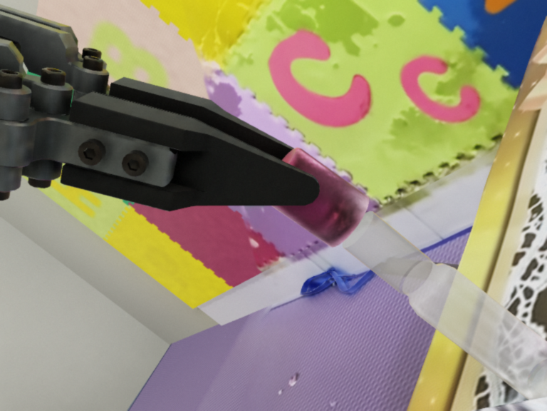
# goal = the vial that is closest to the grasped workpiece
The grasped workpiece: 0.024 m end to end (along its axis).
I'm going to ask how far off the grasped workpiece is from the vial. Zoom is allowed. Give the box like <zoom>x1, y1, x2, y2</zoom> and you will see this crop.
<zoom>300, 170, 400, 270</zoom>
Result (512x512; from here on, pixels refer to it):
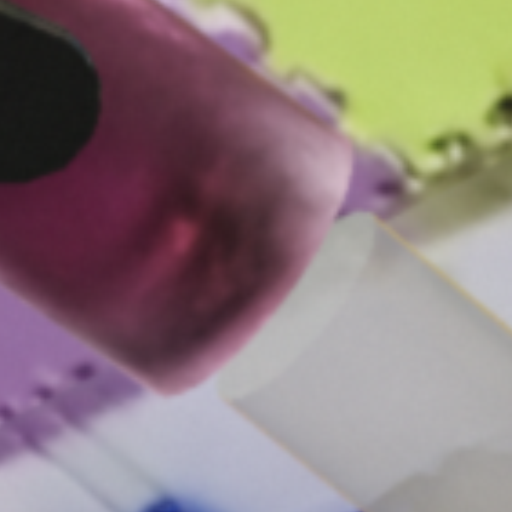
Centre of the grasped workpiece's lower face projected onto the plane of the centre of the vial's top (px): (295, 301)
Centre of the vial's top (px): (294, 305)
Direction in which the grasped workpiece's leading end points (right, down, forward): [0.81, 0.56, 0.18]
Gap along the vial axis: 3.2 mm

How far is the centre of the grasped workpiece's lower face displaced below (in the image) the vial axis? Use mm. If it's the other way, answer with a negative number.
-0.2

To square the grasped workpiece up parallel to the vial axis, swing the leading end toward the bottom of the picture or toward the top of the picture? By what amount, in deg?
Down, 3°

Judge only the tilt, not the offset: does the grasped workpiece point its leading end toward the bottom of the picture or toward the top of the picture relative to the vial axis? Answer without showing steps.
Up
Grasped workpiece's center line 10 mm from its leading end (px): (100, 157)
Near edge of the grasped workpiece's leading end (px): (289, 296)
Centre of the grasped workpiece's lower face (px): (250, 264)

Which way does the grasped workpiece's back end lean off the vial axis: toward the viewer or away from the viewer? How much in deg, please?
Toward, 1°
